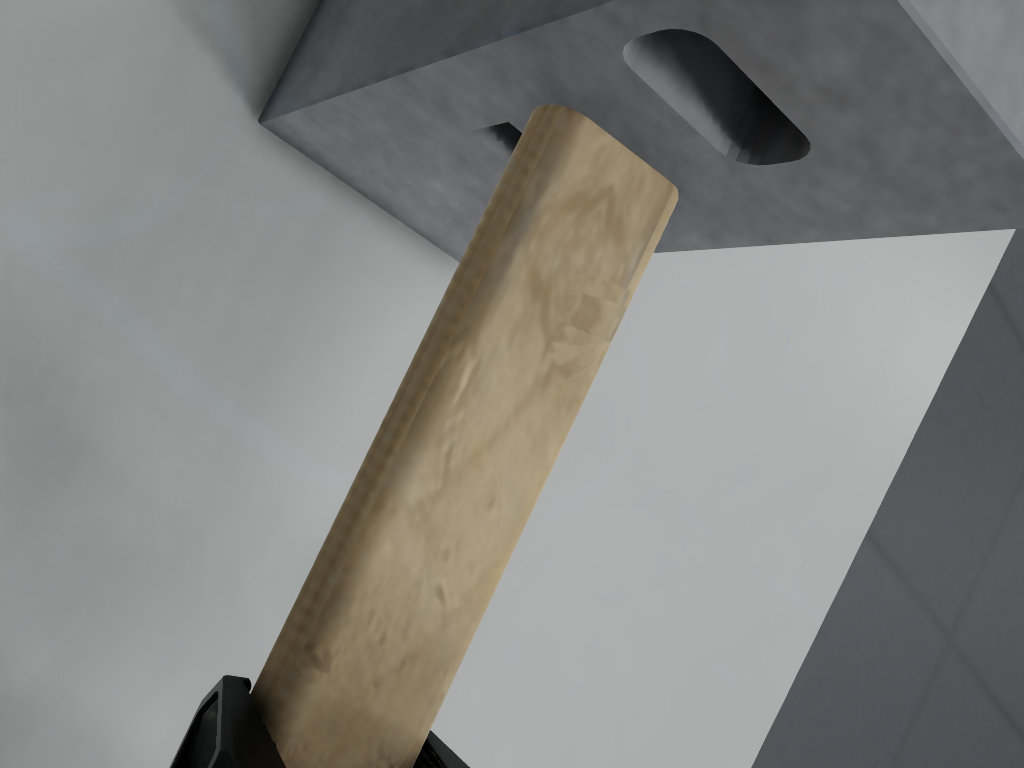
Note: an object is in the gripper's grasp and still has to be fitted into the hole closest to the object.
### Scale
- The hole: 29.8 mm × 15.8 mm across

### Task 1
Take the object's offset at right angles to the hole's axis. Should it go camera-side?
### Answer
Yes.
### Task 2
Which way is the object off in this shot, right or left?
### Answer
It's off to the left.
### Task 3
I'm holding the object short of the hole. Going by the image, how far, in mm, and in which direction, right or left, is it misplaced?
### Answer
11 mm, left
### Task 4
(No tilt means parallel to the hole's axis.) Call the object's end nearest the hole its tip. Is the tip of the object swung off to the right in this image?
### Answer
Yes.
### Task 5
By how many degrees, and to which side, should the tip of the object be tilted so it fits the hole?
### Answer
3° to the left
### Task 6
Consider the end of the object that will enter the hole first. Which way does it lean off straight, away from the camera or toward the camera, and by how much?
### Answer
Toward the camera, 8°
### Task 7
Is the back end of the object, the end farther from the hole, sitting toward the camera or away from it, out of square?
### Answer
Away from it
